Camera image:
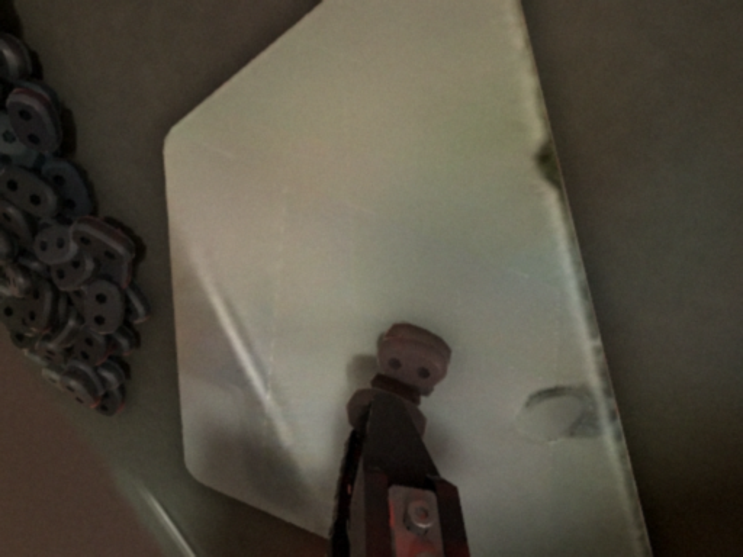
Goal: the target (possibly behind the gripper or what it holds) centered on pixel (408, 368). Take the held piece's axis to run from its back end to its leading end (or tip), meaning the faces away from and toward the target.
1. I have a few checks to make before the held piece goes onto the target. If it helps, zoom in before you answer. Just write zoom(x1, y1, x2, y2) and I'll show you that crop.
zoom(320, 310, 490, 480)
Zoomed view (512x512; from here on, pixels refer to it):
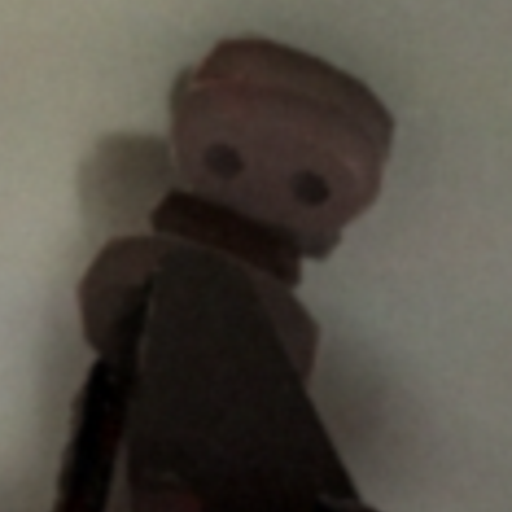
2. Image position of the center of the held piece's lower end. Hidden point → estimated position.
[207, 298]
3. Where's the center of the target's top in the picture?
[264, 174]
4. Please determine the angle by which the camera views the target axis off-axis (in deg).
41
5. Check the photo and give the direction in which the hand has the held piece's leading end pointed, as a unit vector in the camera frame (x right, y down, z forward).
[0.29, -0.47, 0.83]
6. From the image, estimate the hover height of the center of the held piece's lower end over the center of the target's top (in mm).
18.6
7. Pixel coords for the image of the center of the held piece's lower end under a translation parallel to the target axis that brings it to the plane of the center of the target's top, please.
[267, 176]
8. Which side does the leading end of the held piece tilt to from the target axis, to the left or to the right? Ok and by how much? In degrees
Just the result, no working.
3° left
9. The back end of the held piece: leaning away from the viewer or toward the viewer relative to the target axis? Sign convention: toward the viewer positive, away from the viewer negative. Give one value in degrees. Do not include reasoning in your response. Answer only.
+1
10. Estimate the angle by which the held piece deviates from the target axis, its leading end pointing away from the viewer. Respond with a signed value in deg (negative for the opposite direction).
+1
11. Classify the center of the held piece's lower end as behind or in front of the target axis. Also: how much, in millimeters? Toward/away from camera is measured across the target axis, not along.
0.1 mm behind
